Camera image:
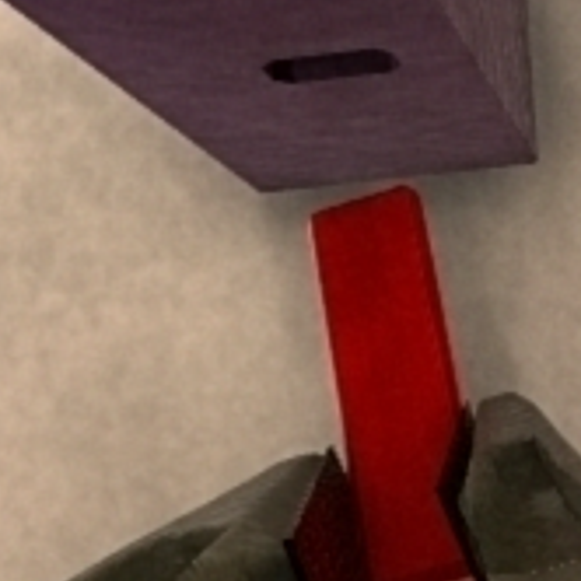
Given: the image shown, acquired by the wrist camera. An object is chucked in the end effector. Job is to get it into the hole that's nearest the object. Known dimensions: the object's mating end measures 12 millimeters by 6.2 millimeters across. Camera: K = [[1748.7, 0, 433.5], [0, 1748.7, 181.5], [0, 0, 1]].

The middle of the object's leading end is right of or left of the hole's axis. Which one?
Right
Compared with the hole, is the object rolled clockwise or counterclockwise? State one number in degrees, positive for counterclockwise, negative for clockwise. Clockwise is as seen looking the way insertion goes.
2
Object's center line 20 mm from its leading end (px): (398, 377)
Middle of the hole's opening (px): (331, 66)
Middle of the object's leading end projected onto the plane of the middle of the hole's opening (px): (357, 86)
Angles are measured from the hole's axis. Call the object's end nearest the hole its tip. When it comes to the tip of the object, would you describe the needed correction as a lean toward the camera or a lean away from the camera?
Toward
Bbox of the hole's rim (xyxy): [262, 49, 400, 83]
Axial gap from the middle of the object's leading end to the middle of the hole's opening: 12.4 mm
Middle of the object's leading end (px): (362, 200)
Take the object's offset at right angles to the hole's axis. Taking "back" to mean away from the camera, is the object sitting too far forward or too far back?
too far back
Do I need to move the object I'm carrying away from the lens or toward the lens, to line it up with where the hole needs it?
I need to move it toward the lens.
